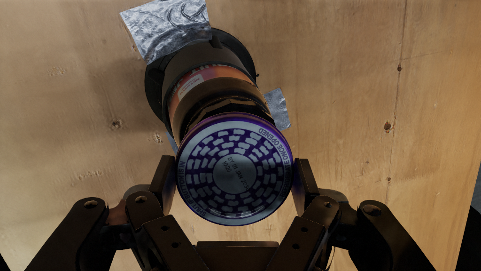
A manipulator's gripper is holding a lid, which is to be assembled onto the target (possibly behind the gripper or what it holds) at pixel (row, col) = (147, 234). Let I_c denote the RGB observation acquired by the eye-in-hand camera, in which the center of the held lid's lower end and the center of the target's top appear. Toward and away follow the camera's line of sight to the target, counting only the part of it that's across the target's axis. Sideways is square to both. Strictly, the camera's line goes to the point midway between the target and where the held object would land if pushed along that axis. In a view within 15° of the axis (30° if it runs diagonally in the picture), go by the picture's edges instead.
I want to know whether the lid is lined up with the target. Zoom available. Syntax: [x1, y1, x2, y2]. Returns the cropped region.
[110, 40, 320, 250]
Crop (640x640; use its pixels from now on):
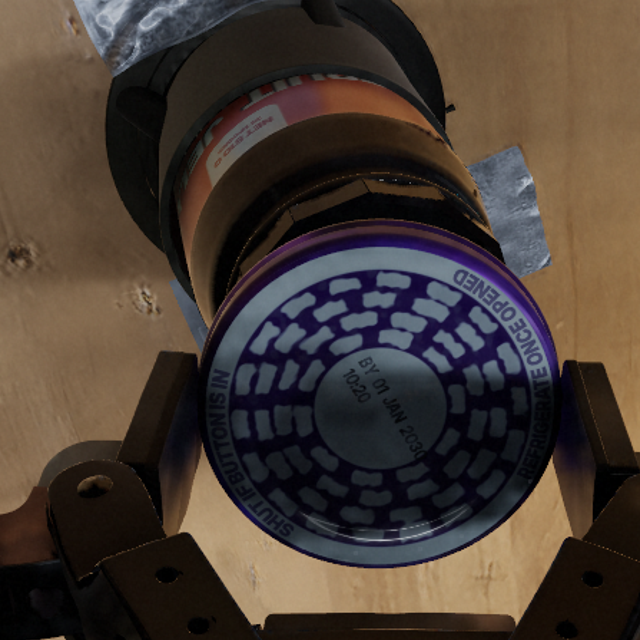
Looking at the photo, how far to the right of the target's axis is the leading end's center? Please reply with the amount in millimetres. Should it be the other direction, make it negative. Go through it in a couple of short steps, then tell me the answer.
Leading end at (379, 392), target at (378, 329)
Gap along the axis ≈ 23.9 mm
Pushed straight on, it lands at (352, 333)
Its miss has a component of 24.7 px left
Scale that way ≈ 4.86 px/mm
Offset = 24.7 / 4.86 = 5.1 mm
So: -5.1
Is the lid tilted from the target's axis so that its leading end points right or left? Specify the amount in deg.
right, 9°
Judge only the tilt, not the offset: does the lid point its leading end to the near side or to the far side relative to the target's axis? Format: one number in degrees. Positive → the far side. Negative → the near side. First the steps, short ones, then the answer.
Leading end at (379, 392)
10 mm back along its center line: (380, 415)
If it were straight, that would be at (392, 420)
The difference has a component of 8.9 px to the near side
At about 4.61 px/mm, that's 8.9 / 4.61 = 1.9 mm
Its back end leans asin(1.9 / 10) = 11° that way, so its leading end points to the far side
So: 11
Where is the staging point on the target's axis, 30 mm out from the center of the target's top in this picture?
(416, 404)
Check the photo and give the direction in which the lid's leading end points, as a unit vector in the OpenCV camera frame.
[-0.03, -0.33, 0.94]
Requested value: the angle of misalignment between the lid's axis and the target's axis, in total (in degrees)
14°
